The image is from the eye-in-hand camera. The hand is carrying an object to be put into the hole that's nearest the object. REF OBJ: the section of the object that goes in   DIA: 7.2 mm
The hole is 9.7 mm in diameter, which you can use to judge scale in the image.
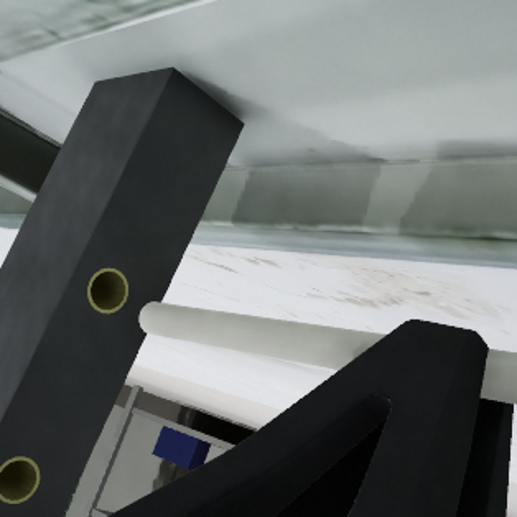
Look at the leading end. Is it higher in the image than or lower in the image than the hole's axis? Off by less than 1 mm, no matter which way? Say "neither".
lower

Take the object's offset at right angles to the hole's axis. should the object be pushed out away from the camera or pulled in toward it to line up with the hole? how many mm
pushed out away from the camera, 5.6 mm

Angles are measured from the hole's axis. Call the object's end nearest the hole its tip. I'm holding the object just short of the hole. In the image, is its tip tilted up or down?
Down

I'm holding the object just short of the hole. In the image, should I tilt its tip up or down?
Up

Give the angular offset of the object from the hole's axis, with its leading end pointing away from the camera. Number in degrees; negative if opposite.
-1

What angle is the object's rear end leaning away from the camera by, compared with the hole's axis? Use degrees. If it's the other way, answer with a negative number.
+1

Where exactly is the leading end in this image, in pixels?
(151, 317)

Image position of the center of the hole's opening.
(108, 290)

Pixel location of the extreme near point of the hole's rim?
(90, 287)

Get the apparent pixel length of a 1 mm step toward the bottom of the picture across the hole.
4.0

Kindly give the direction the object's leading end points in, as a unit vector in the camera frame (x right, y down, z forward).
[-0.66, -0.09, 0.75]

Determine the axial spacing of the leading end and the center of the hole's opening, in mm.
31.4 mm

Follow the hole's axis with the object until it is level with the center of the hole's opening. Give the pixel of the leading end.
(84, 303)

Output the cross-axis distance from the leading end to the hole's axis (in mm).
7.0 mm

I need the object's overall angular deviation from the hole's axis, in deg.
2 degrees
